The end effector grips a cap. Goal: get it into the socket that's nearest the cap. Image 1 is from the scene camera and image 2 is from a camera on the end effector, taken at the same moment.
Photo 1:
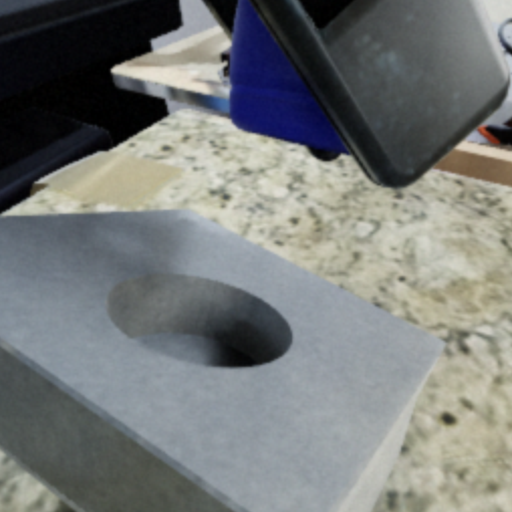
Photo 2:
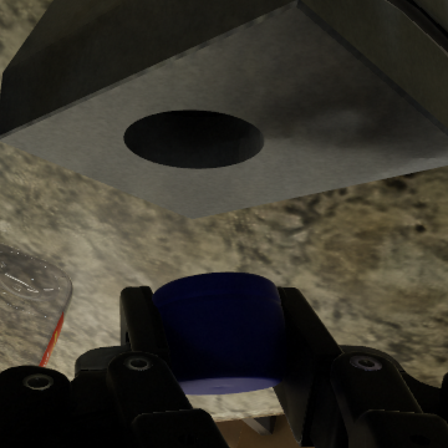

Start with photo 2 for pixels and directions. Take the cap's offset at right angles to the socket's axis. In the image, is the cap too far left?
No
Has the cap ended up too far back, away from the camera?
Yes
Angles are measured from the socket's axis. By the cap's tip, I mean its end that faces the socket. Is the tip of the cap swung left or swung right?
It's swung left.
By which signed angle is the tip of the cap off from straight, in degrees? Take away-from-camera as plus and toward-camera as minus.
+5°
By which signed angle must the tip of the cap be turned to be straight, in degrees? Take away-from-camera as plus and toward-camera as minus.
-5°
